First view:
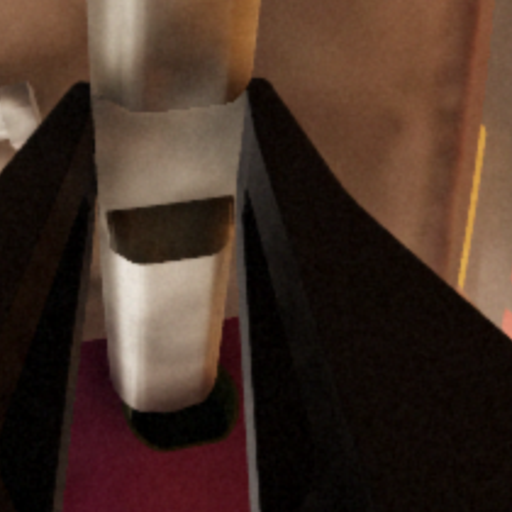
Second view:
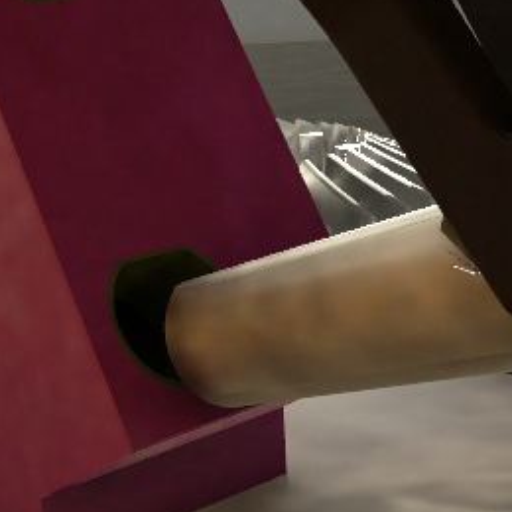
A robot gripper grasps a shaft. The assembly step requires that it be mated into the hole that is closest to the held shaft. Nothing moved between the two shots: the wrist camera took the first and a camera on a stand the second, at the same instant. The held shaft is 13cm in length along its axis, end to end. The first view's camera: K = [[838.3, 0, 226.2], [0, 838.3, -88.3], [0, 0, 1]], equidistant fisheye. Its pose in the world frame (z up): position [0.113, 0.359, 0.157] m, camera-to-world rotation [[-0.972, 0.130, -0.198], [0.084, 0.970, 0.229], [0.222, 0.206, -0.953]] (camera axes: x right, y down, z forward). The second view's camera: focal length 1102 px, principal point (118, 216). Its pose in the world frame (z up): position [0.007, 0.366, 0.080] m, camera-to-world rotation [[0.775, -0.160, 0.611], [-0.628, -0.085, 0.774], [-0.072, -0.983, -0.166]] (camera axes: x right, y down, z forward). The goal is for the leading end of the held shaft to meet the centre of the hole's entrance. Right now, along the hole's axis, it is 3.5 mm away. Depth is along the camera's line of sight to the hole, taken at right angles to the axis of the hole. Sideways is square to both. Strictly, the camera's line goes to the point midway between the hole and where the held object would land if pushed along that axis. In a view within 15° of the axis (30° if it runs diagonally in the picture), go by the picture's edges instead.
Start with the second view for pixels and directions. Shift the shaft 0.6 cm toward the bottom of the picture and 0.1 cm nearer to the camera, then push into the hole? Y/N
No. That move goes the wrong way. Tilt the shaft's tail end 10° toward the top of the picture and 5° further from the camera, pivoting on its leading end. Shift the shaft 0.6 cm toward the top of the picture and 0.1 cm nearer to the camera. Then push it straight in.
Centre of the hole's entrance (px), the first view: (181, 402)
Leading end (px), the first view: (162, 373)
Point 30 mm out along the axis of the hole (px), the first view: (186, 357)
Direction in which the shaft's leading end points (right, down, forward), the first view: [-0.07, 0.86, 0.51]
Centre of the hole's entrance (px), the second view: (177, 311)
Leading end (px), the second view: (219, 335)
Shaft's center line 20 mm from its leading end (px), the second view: (314, 314)
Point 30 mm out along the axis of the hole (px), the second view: (307, 226)
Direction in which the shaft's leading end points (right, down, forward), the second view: [-0.51, 0.22, 0.83]
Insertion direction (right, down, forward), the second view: [-0.48, 0.41, 0.78]
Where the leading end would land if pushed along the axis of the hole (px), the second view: (205, 343)
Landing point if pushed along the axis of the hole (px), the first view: (162, 378)

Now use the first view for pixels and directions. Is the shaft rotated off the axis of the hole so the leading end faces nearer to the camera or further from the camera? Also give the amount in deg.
11° nearer

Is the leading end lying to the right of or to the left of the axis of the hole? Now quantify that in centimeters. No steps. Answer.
0.4 cm left

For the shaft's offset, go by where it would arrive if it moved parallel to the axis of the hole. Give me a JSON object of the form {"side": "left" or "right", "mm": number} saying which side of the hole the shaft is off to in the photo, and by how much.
{"side": "left", "mm": 4}
